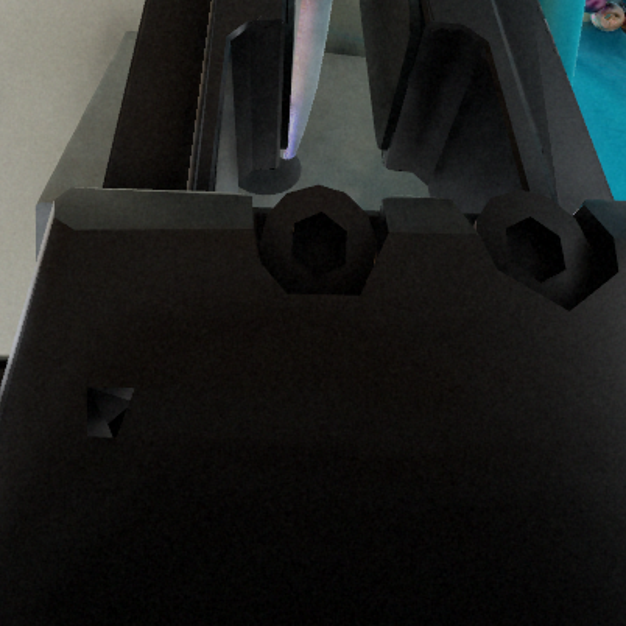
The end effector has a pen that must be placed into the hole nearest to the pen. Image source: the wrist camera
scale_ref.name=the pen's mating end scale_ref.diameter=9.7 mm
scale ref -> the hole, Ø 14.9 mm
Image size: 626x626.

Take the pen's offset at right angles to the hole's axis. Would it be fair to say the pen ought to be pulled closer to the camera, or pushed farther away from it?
pulled
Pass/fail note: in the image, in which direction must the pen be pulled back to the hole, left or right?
Left
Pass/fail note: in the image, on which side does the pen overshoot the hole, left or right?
Right
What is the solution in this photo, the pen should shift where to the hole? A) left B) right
A
